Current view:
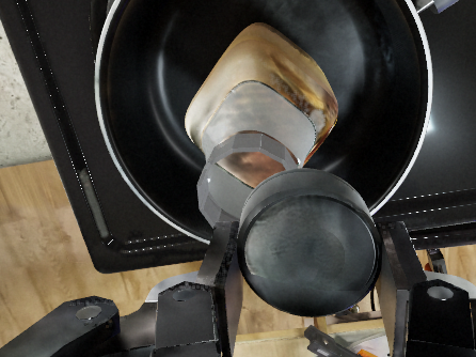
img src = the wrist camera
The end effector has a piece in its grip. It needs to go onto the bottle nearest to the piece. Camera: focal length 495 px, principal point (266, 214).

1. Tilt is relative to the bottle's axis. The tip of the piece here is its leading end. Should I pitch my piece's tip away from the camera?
No.

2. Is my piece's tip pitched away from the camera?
Yes.

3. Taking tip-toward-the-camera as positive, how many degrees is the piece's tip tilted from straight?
-4 degrees

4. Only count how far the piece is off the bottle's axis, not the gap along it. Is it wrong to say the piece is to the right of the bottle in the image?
No

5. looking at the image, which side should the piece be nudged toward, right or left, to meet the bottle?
left

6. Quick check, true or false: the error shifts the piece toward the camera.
False
